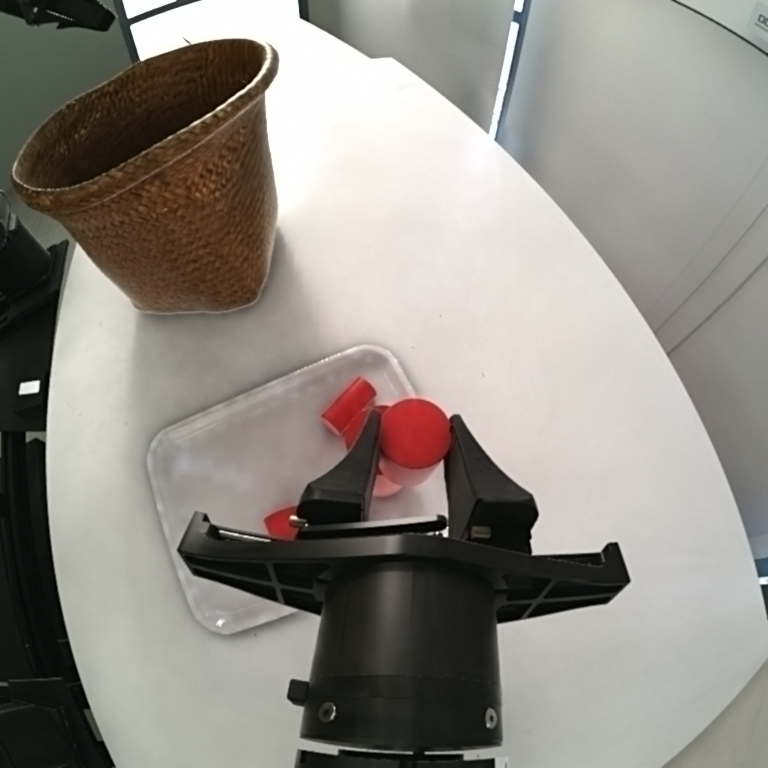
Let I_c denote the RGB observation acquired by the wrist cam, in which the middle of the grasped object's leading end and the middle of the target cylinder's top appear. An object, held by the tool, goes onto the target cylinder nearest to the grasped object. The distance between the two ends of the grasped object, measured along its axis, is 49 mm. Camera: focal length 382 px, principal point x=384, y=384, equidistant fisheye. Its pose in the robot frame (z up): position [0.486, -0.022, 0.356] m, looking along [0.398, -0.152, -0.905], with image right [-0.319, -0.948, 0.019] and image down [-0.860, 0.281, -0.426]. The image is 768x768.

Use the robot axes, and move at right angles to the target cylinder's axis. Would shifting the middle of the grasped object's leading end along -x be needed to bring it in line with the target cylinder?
no
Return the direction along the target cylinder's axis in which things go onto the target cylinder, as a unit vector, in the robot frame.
[0.00, 0.00, -1.00]
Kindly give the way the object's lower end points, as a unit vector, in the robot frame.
[0.00, 0.00, -1.00]
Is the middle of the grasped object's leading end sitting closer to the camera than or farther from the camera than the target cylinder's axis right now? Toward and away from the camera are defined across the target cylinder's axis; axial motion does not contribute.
closer
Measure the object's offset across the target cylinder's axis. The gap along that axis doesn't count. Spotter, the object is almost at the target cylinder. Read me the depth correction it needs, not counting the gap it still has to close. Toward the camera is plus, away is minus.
-10.1 mm
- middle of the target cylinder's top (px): x=382, y=439
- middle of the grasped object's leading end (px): x=407, y=457
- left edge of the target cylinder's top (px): x=345, y=432
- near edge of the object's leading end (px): x=402, y=486
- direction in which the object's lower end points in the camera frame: [-0.02, 0.42, 0.91]
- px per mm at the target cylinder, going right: 1.6
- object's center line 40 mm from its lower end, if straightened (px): x=413, y=437
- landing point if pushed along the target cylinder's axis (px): x=407, y=459
